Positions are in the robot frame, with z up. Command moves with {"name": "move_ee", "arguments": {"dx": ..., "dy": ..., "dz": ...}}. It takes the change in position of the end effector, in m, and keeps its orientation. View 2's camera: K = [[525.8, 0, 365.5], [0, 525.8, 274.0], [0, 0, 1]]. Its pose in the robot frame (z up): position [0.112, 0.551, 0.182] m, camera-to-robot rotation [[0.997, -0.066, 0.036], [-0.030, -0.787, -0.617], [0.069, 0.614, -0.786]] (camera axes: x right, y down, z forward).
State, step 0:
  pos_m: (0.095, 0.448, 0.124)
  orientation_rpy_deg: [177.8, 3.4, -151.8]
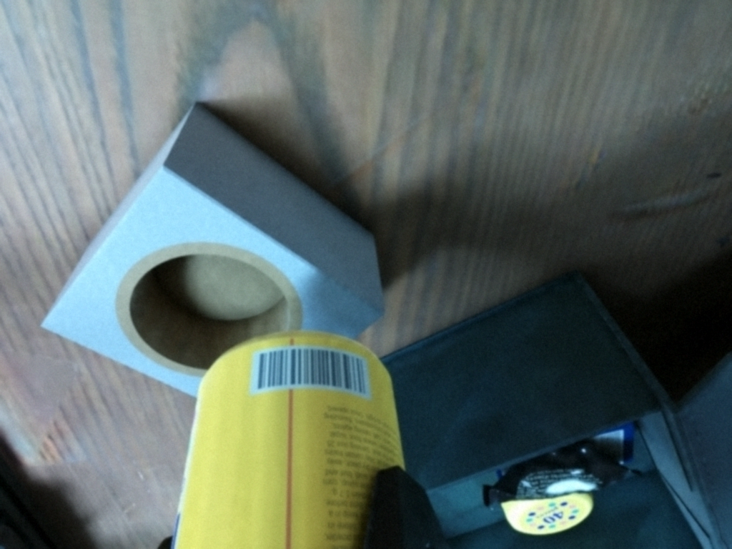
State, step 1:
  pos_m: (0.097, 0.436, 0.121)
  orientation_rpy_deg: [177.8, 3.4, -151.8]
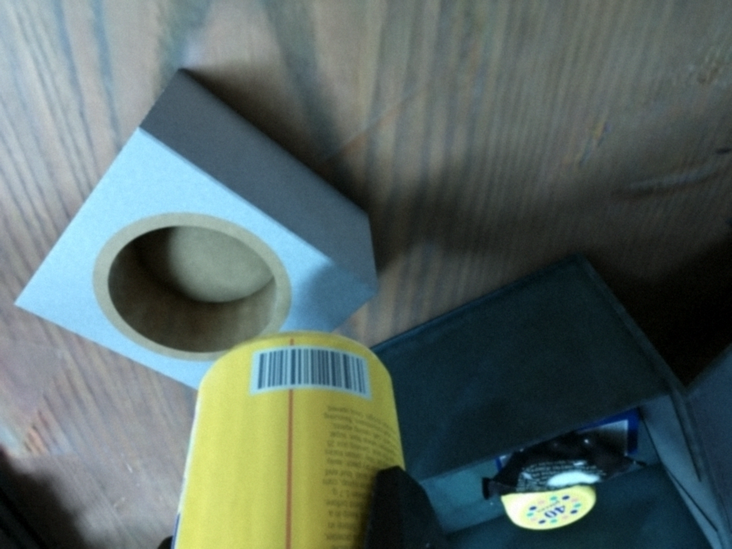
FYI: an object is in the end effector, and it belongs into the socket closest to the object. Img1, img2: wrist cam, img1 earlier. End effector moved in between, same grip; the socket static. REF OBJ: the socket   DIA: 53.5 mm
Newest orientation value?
[177.8, 3.4, -151.8]
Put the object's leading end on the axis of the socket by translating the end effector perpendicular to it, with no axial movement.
{"name": "move_ee", "arguments": {"dx": -0.033, "dy": 0.004, "dz": 0.000}}
